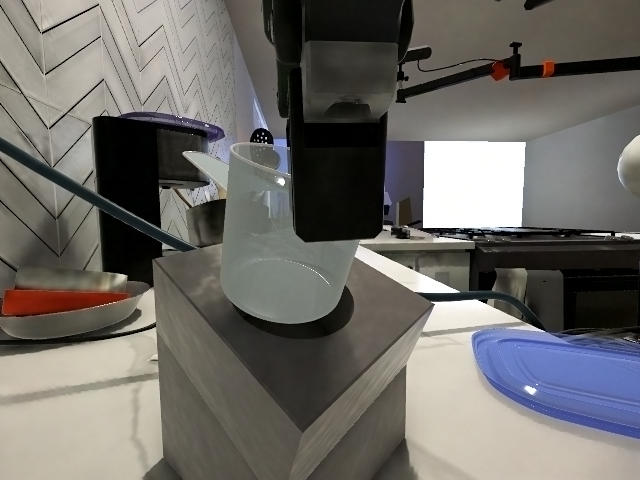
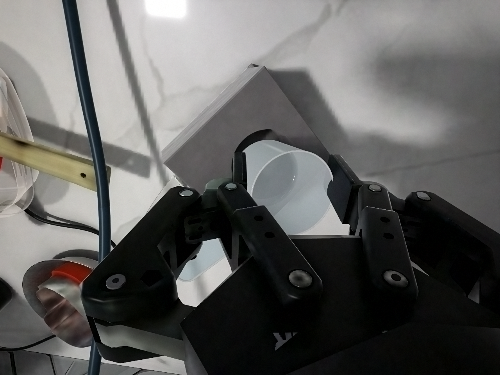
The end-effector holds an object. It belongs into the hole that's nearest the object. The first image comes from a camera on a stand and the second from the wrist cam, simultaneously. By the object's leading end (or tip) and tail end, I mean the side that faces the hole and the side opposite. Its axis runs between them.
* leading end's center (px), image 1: (281,285)
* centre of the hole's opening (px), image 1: (294,291)
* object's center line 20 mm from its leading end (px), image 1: (291,239)
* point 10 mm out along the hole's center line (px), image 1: (298,270)
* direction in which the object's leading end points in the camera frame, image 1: [-0.23, 0.89, 0.40]
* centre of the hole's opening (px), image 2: (266,165)
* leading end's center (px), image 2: (265,173)
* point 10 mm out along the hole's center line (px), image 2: (271,169)
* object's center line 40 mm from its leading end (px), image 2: (288,190)
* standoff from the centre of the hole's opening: 0.001 m
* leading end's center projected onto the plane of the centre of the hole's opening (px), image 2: (264,172)
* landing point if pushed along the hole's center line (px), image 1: (281,288)

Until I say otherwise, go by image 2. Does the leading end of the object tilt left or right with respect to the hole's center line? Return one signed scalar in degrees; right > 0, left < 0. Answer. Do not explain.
+1

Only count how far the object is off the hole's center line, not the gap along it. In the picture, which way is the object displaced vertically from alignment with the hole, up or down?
Down
